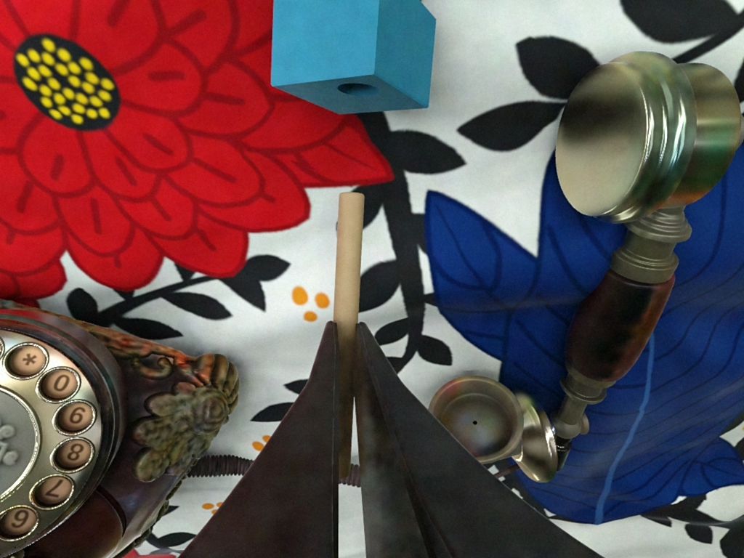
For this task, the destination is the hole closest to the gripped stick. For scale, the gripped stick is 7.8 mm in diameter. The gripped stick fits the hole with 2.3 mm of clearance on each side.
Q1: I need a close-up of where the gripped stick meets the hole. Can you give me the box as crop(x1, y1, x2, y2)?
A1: crop(230, 50, 520, 340)
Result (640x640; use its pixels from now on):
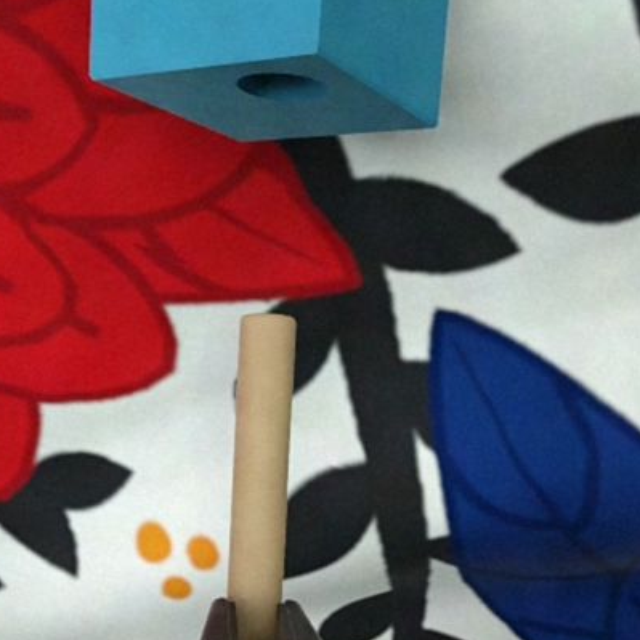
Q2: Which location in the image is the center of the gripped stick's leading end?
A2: (268, 316)
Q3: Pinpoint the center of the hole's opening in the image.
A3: (283, 88)
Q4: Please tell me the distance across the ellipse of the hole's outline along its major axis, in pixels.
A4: 96 px
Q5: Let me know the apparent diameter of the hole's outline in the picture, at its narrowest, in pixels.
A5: 28 px
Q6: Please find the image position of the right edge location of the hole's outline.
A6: (331, 92)
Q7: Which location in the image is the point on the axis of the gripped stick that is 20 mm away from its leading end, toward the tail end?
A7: (261, 461)
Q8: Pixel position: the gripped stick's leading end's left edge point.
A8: (239, 314)
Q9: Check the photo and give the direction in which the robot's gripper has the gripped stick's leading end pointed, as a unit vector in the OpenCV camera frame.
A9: [0.05, -1.00, -0.08]
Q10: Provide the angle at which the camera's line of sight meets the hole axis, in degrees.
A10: 75°
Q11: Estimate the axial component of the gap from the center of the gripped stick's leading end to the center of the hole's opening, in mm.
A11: 28.7 mm
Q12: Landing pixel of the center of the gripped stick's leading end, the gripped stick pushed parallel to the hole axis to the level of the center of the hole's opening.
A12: (282, 97)
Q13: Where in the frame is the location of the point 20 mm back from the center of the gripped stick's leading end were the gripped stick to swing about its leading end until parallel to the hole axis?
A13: (259, 460)
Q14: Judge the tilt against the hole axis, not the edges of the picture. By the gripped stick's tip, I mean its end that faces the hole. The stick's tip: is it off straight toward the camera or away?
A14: Away, by 4°.
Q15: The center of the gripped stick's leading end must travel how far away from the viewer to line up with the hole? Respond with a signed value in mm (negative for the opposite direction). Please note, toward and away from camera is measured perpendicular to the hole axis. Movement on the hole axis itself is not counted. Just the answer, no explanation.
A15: -4.4
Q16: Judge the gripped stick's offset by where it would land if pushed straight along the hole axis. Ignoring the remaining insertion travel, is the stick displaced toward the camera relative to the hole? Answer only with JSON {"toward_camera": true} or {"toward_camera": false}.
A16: {"toward_camera": false}
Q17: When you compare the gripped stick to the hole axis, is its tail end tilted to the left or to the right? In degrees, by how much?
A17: Right, 1°
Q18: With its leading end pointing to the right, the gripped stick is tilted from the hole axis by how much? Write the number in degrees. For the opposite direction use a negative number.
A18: -1
